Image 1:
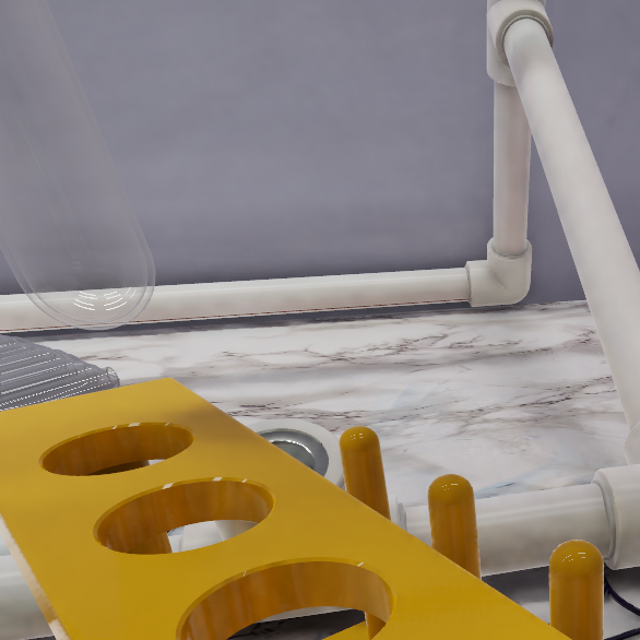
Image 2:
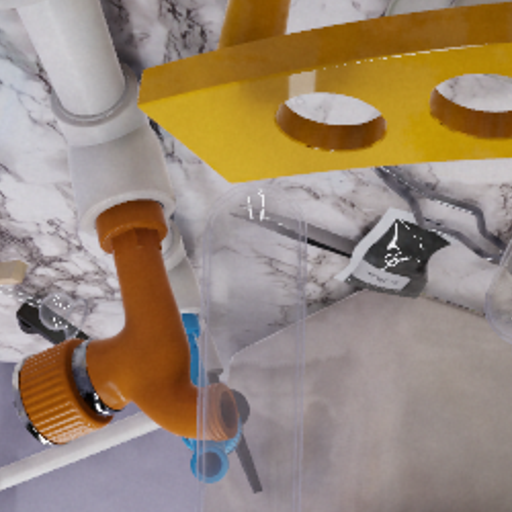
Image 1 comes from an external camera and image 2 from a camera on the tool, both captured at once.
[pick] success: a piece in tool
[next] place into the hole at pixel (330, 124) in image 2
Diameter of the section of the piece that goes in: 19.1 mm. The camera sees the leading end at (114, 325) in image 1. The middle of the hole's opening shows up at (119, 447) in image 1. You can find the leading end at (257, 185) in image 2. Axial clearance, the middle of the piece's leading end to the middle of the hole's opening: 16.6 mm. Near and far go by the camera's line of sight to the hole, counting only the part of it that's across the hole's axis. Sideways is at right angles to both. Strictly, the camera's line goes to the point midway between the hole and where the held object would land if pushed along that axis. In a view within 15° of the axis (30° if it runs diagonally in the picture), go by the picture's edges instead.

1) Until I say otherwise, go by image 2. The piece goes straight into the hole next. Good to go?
Not yet. Swing the piece's tail end 6° left and 7° toward the camera, pivoting on its leading end. Shift the piece 12.5 mm right. Then slide it straight in.
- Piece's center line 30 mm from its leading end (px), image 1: (19, 123)
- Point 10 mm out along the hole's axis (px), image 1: (101, 387)
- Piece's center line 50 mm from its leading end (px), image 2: (249, 442)
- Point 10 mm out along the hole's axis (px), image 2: (325, 165)
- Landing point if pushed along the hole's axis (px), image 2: (268, 115)
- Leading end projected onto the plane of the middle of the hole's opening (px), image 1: (142, 420)

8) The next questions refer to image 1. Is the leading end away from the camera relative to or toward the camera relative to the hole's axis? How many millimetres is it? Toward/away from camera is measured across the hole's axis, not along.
Away, 11.7 mm

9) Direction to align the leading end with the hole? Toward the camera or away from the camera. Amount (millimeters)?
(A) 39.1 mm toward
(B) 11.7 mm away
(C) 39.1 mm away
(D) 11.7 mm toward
D
